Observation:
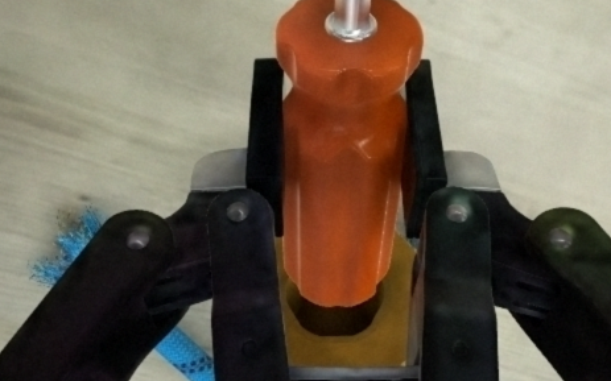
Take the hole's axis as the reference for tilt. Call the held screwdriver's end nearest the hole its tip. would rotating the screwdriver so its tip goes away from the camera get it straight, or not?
yes
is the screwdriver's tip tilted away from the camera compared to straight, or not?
no
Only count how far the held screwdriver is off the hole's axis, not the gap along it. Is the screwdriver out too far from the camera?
No
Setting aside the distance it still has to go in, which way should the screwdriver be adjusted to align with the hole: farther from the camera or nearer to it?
Farther
